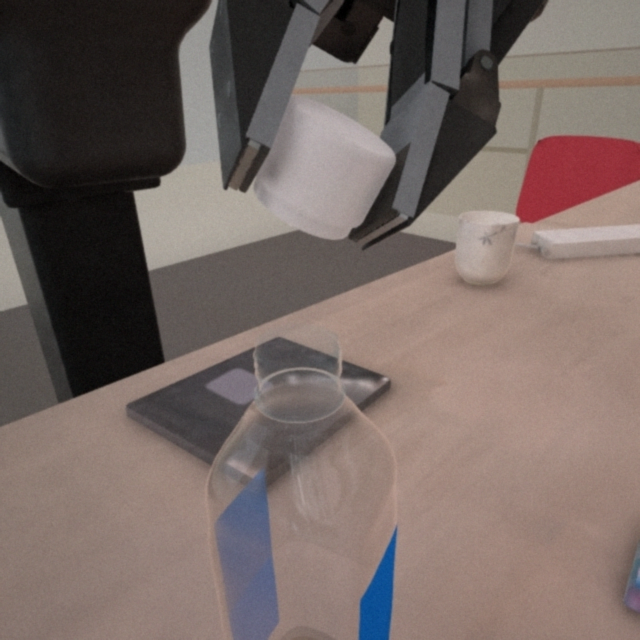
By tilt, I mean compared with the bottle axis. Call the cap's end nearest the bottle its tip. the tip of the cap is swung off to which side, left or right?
left

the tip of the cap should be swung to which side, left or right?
right

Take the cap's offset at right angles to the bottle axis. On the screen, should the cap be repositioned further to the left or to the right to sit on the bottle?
It should be repositioned further to the left.

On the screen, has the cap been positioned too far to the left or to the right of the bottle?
It has been positioned too far to the right.

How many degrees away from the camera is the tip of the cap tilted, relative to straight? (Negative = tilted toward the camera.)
10°

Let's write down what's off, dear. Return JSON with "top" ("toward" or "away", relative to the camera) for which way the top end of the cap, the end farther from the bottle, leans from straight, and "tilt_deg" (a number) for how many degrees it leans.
{"top": "toward", "tilt_deg": 10}

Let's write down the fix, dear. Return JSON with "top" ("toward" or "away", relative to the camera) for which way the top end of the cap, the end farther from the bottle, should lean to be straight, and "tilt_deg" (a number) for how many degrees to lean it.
{"top": "away", "tilt_deg": 10}

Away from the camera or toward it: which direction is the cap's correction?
Toward the camera.

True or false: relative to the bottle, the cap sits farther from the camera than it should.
True

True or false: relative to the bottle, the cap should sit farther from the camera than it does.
False
